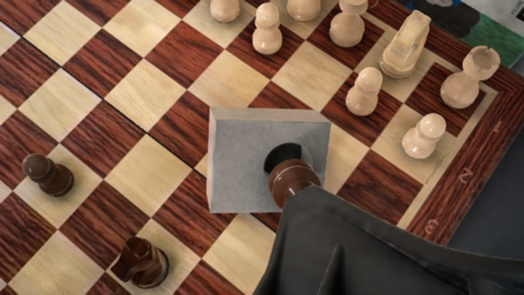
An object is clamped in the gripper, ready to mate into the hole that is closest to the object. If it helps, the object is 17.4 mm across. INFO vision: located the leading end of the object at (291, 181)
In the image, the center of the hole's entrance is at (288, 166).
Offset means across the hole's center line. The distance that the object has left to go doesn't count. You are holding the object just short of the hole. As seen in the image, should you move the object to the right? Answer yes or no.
Yes
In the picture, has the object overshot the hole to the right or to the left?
It has overshot to the left.
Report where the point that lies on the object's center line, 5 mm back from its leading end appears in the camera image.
(295, 187)
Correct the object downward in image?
No
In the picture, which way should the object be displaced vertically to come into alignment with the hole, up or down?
Up
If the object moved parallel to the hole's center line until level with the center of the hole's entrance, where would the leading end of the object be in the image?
(284, 170)
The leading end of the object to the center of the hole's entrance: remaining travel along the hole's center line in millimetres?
10.5 mm
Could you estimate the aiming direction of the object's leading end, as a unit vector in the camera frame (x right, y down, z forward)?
[-0.23, -0.39, 0.89]
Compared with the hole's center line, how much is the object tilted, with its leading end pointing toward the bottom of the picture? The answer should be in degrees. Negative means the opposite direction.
-6
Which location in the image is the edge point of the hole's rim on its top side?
(288, 142)
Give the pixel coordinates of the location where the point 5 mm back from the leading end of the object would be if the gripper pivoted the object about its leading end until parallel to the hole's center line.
(294, 186)
